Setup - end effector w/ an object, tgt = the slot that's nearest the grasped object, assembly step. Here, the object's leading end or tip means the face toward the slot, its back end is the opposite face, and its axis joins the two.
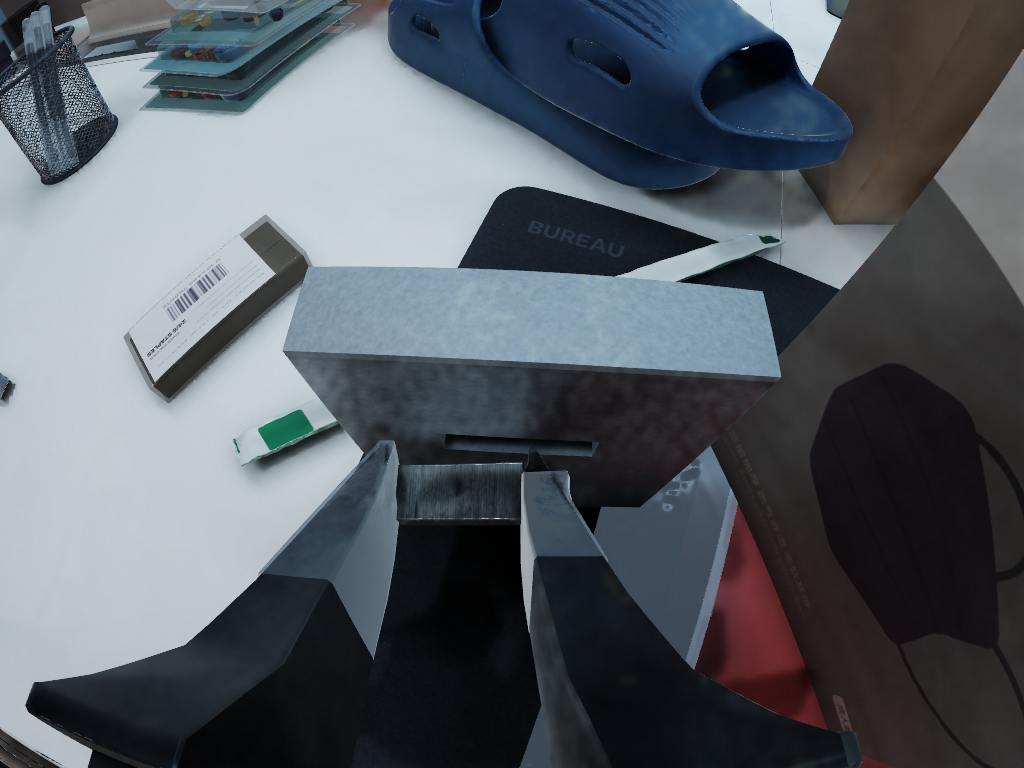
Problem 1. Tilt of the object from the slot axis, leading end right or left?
left
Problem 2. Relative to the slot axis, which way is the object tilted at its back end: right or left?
right
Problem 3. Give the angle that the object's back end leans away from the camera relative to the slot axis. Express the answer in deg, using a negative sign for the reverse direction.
-1
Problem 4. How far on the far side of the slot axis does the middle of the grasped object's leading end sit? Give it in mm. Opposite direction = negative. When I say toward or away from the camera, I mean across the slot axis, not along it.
3.0
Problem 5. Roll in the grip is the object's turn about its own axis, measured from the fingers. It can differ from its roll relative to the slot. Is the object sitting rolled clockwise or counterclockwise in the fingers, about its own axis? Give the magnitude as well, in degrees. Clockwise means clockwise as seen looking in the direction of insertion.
10° counterclockwise
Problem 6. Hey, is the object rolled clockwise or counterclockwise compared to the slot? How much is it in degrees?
10° counterclockwise
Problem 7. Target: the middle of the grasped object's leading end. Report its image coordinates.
(457, 467)
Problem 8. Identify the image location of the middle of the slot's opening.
(518, 446)
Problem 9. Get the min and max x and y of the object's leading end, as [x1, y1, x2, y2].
[390, 460, 526, 472]
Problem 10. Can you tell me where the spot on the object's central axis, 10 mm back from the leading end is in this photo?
(455, 511)
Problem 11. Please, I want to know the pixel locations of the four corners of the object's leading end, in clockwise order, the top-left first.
(390, 464), (522, 460), (526, 469), (399, 472)
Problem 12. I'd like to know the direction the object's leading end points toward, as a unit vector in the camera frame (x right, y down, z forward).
[0.01, -0.89, 0.45]
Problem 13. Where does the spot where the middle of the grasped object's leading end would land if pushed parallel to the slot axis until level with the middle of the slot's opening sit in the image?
(459, 445)
